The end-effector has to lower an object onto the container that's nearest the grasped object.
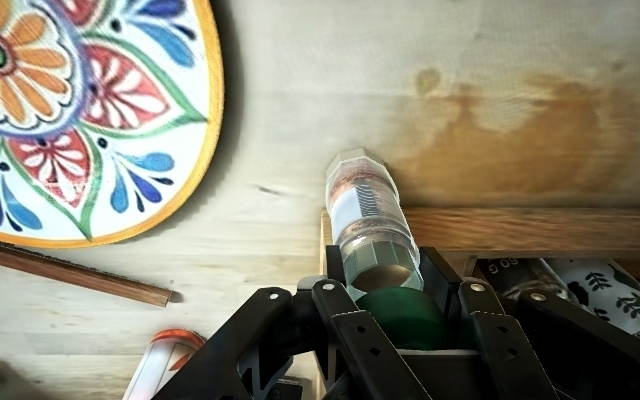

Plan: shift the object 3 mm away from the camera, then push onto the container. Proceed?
Not yet. That move goes the wrong way. Tilt the object's rear end 5° away from the camera, pivoting on its leading end. Move the object 3 mm toward the camera. Then slide it straight on.
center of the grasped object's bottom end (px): (392, 324)
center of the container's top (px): (384, 291)
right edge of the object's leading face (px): (442, 314)
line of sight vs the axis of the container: 48°
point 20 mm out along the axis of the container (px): (394, 330)
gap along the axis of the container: 15 mm
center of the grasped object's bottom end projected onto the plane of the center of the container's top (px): (385, 296)
